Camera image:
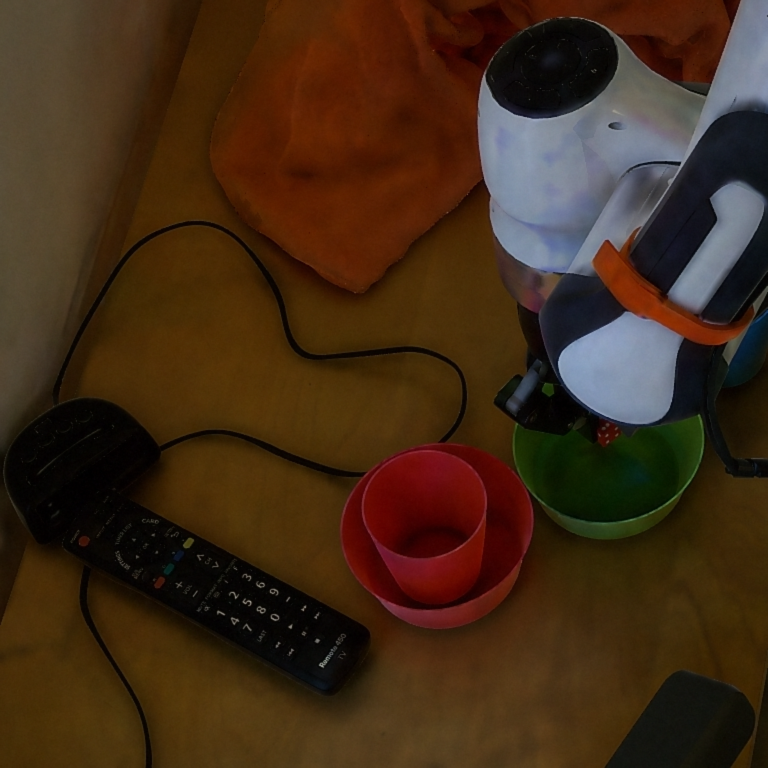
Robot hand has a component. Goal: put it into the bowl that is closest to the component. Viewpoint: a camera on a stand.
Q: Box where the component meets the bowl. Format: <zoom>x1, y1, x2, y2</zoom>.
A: <zoom>448, 250, 768, 570</zoom>
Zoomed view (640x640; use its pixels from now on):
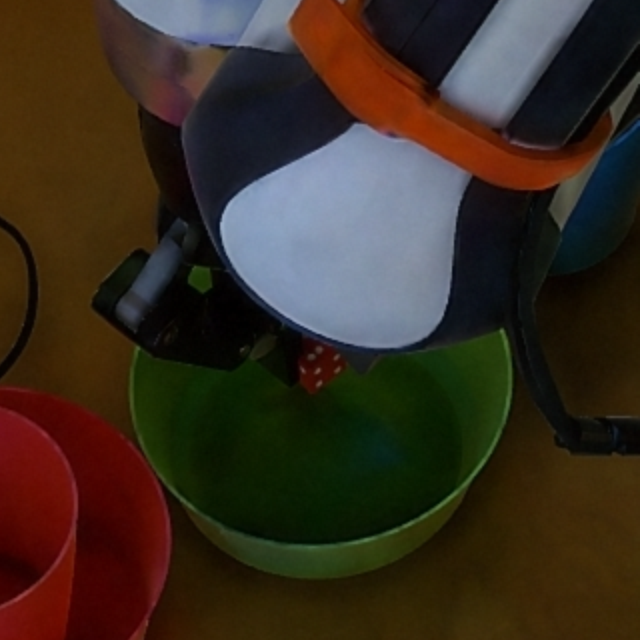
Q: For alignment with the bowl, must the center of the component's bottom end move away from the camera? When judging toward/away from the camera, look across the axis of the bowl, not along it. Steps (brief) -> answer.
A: Leading end at (316, 367), bowl at (319, 381)
Gap along the axis ≈ 6.8 mm
Pushed straight in, it lands at (317, 378)
Its miss has a component of 3.7 px away from the camera
Scale that way ≈ 2.76 px/mm
Offset = 3.7 / 2.76 = 1.3 mm
Answer: no
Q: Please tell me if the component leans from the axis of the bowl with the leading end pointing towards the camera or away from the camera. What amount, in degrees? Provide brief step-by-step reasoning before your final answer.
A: If it were straight, the component would be seen about 31° from end-on
It's seen about 31° from end-on
Its upper end leans 31 - 31 = 0°
Answer: 0°
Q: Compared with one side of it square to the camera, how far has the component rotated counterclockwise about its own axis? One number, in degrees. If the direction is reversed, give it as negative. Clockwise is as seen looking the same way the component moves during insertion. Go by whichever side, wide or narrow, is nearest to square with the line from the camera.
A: 32
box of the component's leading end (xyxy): [282, 338, 349, 395]
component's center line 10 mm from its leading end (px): (313, 350)
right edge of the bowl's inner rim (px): (508, 356)
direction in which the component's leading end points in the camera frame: [0.14, 0.52, 0.84]
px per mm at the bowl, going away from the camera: 2.8
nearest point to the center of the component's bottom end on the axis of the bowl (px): (318, 370)
